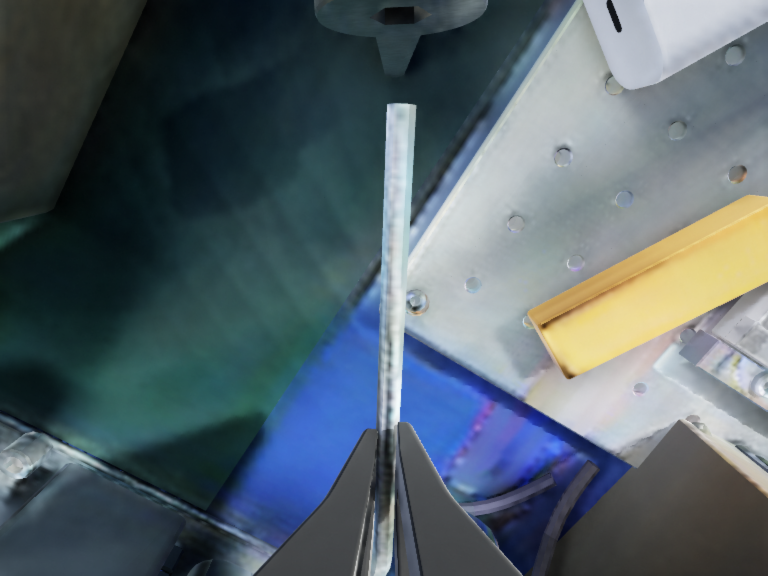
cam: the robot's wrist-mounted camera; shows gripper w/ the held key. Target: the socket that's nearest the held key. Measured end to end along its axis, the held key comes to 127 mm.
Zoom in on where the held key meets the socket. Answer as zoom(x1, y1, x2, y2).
zoom(260, 0, 610, 350)
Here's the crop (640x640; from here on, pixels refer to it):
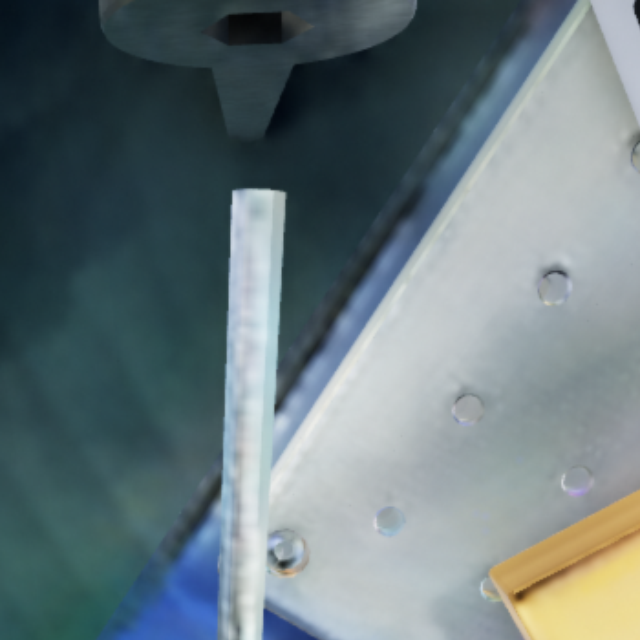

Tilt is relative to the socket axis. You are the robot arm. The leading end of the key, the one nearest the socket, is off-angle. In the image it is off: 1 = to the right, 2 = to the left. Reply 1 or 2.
1

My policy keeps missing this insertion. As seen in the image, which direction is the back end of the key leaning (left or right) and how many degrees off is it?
Left, 4 degrees
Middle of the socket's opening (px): (257, 29)
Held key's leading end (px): (259, 191)

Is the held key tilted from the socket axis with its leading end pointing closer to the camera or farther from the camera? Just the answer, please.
Closer

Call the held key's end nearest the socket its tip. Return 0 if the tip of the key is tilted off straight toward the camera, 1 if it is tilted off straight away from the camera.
0
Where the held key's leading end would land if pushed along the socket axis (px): (255, 30)
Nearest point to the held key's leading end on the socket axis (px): (261, 190)
